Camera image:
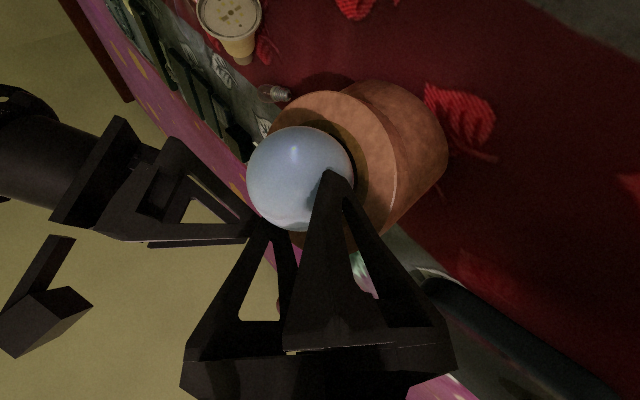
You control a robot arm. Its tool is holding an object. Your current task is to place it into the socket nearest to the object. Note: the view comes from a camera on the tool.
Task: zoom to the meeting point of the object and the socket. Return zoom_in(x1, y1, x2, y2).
zoom_in(220, 130, 400, 310)
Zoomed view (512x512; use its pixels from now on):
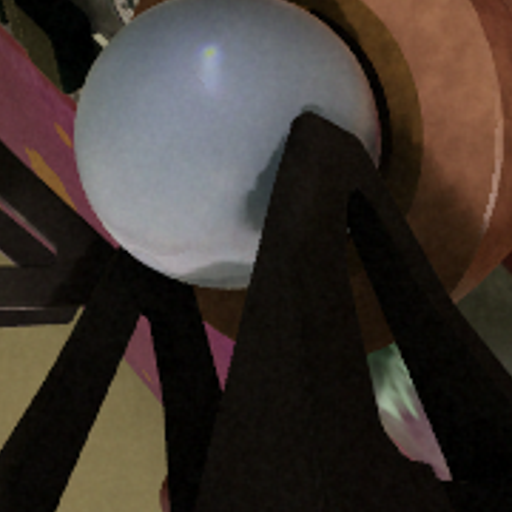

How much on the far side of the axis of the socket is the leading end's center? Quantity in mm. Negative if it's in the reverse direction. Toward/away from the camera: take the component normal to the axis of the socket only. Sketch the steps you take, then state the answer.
Leading end at (264, 135), socket at (271, 136)
Gap along the axis ≈ 10.0 mm
Pushed straight in, it lands at (291, 132)
Its miss has a component of 19.8 px nearer to the camera
Scale that way ≈ 3.52 px/mm
Offset = 19.8 / 3.52 = 5.6 mm
So: -5.6

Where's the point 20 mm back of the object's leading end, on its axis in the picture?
(203, 144)

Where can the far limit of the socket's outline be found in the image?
(175, 146)

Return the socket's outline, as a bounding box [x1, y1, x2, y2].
[174, 2, 391, 264]

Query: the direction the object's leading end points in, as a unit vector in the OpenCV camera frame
[0.58, -0.16, 0.80]

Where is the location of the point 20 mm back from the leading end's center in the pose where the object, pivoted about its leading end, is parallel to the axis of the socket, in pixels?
(203, 141)
